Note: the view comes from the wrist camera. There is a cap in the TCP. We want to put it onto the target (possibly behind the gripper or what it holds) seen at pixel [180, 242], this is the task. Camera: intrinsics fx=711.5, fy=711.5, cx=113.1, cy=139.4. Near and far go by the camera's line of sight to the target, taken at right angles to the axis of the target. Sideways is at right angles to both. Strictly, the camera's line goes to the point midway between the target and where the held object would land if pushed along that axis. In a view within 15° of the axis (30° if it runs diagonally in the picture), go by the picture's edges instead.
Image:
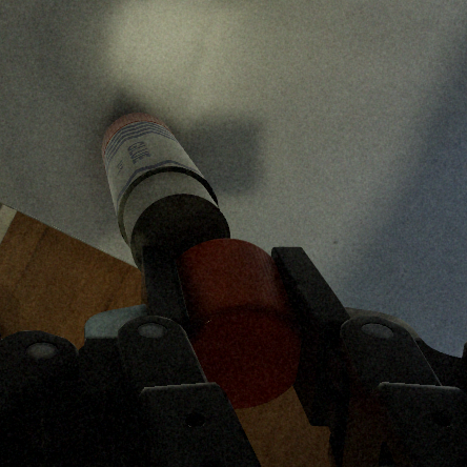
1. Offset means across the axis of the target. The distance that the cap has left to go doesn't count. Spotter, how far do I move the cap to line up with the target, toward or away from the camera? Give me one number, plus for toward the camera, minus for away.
+12.6 mm
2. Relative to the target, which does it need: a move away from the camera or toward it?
toward
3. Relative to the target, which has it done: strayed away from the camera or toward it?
away
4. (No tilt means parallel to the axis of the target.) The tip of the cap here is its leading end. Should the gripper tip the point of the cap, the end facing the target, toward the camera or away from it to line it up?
Away from it
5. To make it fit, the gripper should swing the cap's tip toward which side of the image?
Left
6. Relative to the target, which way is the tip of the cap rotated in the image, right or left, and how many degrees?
Right, 8 degrees
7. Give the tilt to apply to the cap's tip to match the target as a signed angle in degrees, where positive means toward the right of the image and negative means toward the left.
-8°
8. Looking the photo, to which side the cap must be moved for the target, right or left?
Left
